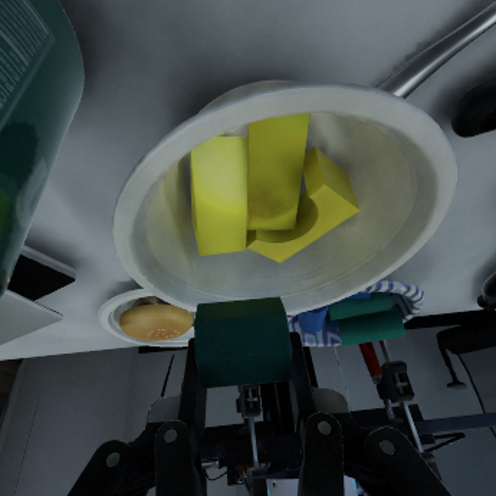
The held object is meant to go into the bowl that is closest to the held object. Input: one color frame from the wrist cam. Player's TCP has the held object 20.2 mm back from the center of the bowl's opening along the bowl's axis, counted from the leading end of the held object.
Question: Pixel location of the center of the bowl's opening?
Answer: (279, 254)

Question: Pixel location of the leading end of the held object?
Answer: (239, 304)

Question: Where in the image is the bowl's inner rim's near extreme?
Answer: (276, 117)

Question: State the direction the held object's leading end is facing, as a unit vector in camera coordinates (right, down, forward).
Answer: [-0.08, -0.93, 0.35]

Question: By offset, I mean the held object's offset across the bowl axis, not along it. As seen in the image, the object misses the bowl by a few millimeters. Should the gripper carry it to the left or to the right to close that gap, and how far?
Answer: To the right, 23.5 mm

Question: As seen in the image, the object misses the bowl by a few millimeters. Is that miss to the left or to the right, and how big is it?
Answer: To the left, 23.5 mm

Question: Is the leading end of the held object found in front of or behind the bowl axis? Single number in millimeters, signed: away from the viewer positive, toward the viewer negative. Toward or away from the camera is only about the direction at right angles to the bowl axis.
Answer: 8.9

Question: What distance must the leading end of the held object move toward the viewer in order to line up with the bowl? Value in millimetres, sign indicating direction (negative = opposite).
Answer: 8.9

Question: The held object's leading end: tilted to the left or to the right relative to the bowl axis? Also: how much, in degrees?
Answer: right, 2°

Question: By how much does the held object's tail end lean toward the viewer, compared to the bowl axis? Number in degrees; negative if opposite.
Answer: -10

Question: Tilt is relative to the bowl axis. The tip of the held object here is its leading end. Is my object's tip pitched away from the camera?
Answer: No.
